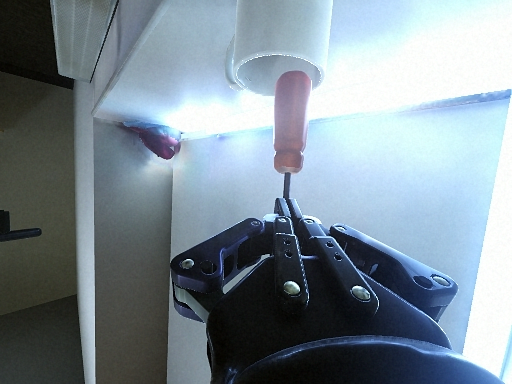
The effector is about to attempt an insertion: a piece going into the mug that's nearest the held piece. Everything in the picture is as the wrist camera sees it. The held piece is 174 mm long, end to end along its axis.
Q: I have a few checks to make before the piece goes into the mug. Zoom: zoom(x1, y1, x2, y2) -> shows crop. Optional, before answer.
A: zoom(190, 10, 440, 260)
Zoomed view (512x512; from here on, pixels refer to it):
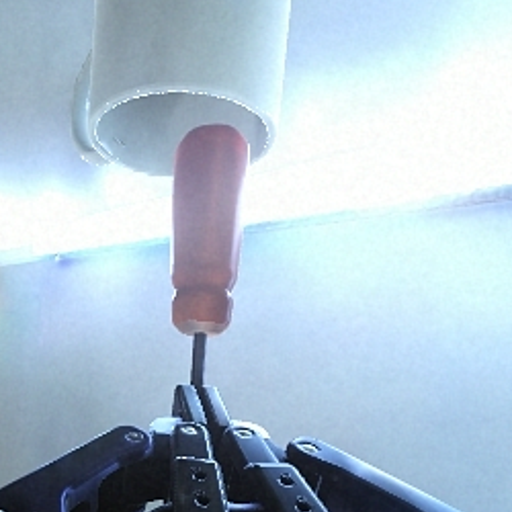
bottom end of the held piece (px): (212, 145)
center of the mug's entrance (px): (179, 144)
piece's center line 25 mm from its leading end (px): (209, 198)
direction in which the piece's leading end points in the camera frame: [0.07, -0.99, 0.09]
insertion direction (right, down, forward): [0.07, -0.99, -0.10]
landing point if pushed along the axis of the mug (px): (213, 127)
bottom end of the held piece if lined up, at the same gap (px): (178, 160)
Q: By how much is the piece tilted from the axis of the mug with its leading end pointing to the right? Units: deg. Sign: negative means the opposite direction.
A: -1
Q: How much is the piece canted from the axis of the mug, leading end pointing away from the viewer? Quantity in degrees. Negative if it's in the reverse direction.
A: 11
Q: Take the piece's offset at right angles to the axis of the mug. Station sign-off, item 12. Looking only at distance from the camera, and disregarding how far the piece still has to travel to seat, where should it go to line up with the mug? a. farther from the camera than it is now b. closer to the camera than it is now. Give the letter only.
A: a
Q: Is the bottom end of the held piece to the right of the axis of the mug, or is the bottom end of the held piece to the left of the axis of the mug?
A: right
